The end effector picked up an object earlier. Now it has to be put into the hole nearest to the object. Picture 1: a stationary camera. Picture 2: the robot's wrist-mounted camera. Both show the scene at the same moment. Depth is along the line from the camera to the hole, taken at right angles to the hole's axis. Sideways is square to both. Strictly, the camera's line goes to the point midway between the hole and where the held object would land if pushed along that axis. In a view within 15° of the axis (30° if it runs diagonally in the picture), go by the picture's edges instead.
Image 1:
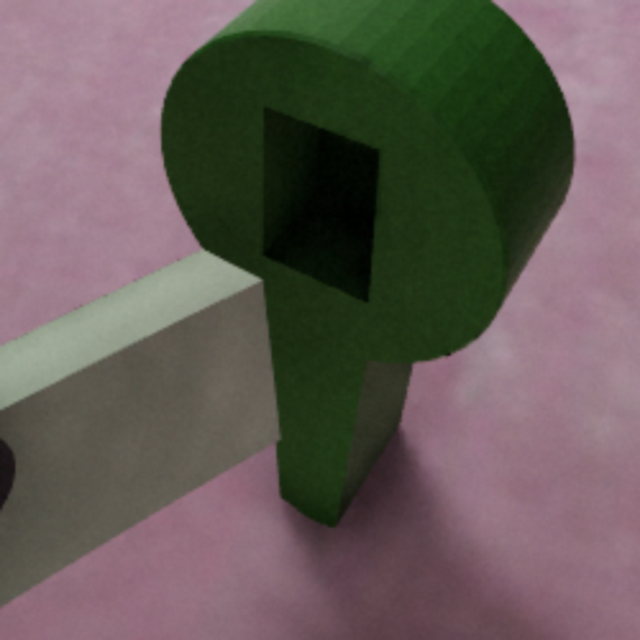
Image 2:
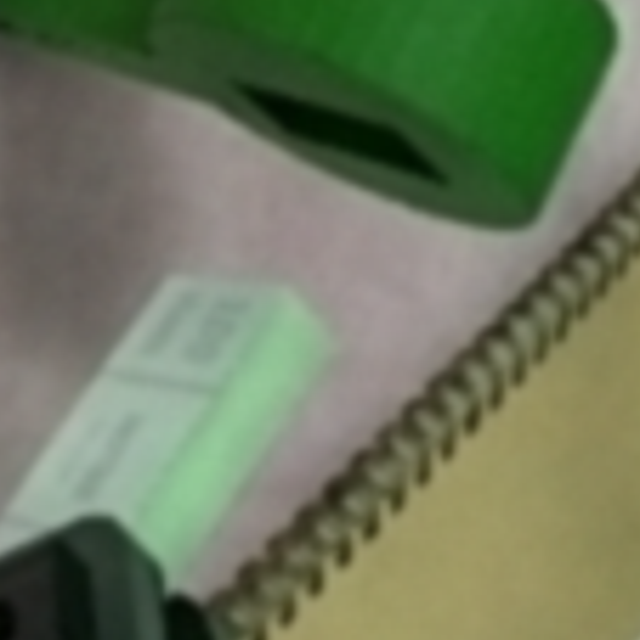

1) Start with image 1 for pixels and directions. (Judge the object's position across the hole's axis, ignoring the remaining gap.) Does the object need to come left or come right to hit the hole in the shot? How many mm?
Left, 3 mm

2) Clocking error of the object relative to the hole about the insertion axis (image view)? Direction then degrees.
CCW 14 deg

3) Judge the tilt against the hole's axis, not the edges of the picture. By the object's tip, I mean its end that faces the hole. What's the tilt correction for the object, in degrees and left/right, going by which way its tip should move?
17° left

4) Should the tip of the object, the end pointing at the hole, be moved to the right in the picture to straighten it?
No
